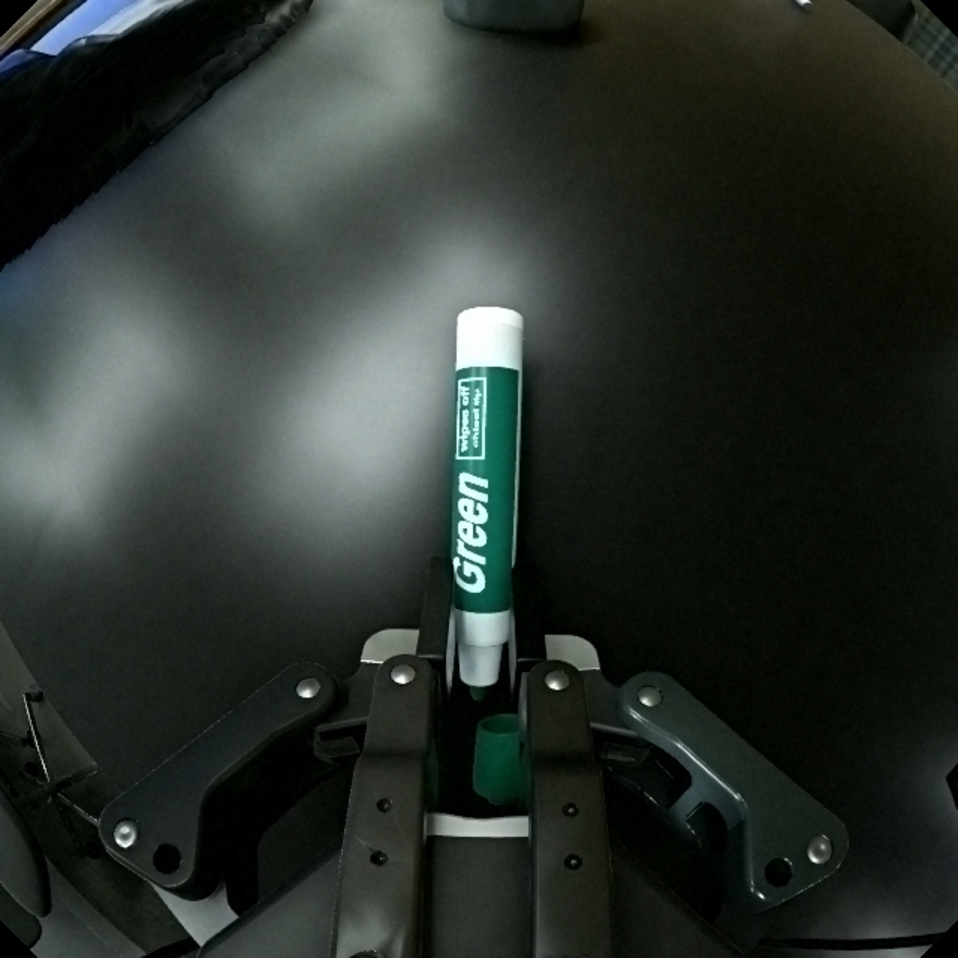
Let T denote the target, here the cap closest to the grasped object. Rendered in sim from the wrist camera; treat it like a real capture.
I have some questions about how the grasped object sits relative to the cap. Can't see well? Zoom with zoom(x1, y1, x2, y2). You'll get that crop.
zoom(330, 560, 570, 800)
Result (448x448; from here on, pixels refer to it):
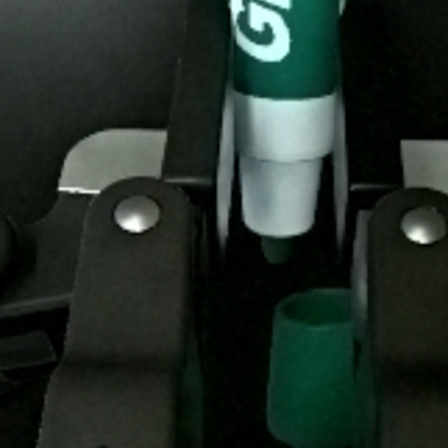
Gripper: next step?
Tilt the grasped object's tail end 4.3 degrees left and 7.9 degrees away from the camera, pivoting on its leading end. Move the grasped object 7.4 mm right and 3.7 mm toward the camera. Then guide it straight in.
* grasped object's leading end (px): x=277, y=260
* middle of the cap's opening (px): x=325, y=306
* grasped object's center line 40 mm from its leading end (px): x=285, y=22
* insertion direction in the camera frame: [0.04, 0.99, -0.12]
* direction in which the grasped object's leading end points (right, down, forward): [-0.03, 1.00, 0.01]
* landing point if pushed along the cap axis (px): x=279, y=299
